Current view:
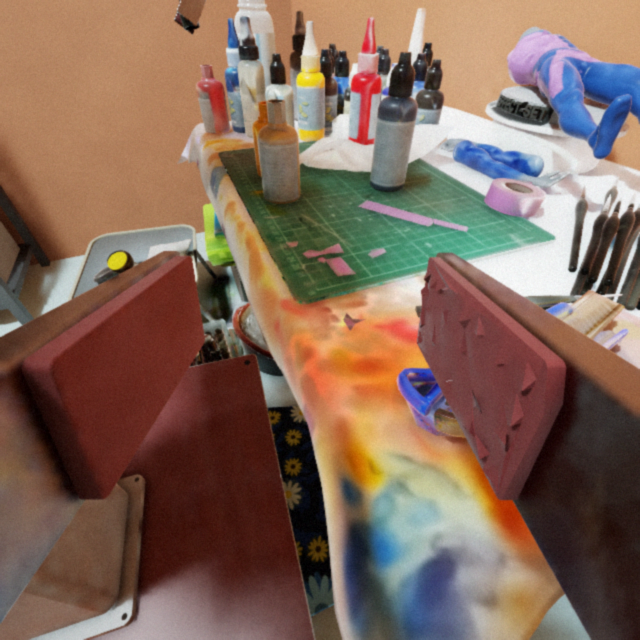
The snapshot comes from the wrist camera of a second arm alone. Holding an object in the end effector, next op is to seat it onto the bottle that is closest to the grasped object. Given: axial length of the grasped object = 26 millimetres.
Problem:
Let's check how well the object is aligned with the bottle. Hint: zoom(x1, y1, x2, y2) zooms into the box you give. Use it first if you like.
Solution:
zoom(140, 0, 240, 100)
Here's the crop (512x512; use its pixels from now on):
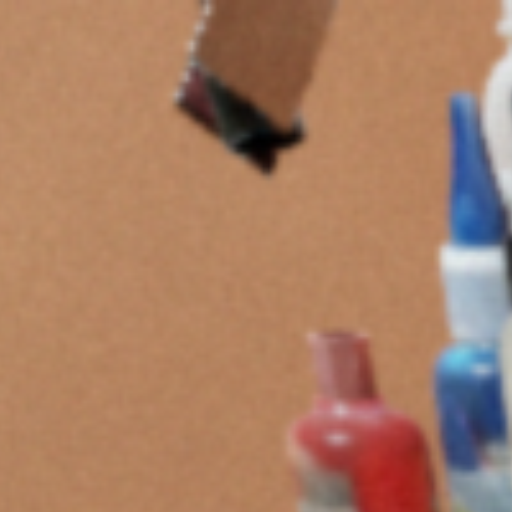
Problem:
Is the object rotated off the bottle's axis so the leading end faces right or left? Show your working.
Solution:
Leading end at (266, 142)
10 mm back along its center line: (250, 86)
If it were straight, that would be at (255, 84)
The difference has a component of 6.1 px left
At about 4.53 px/mm, that's 6.1 / 4.53 = 1.3 mm
Its top leans asin(1.3 / 10) = 7° that way, so its leading end points right
Answer: Right
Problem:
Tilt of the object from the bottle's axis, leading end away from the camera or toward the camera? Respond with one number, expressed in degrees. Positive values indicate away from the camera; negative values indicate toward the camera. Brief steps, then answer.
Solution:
If it were straight, the object would be seen about 87° from end-on
It's seen about 104° from end-on
Its top leans 104 - 87 = 17° away from the camera, so its leading end points toward the camera
Answer: -17
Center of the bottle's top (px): (337, 336)
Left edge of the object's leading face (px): (225, 149)
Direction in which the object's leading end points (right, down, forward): [0.20, 0.85, 0.49]
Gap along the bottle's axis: 36.1 mm
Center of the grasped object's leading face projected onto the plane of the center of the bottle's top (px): (303, 335)
